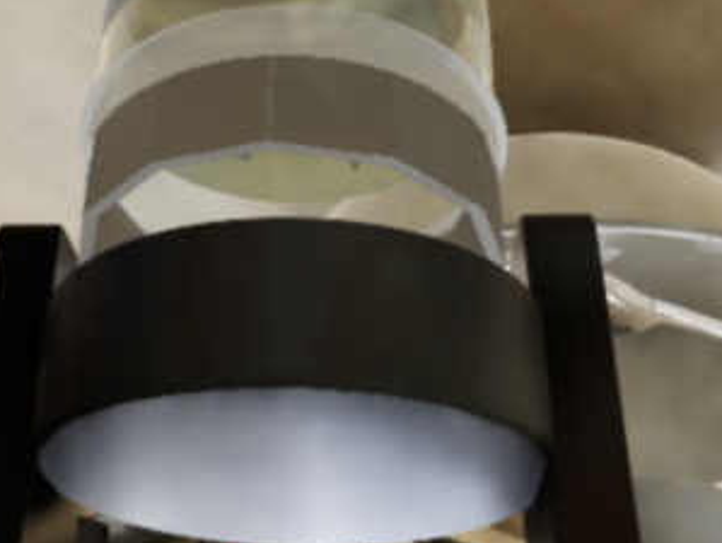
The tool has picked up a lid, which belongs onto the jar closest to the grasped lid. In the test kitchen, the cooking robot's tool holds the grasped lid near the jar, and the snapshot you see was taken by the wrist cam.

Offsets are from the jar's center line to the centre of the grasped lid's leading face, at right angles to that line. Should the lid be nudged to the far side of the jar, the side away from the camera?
No
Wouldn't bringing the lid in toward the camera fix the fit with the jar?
Yes
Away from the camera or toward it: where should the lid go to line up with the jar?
Toward it
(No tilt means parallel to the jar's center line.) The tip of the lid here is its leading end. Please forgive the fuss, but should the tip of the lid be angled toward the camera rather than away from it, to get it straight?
No
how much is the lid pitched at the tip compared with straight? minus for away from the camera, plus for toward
+4°
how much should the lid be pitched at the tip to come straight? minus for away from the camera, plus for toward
-4°
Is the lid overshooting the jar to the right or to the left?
right
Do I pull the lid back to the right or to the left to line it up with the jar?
left
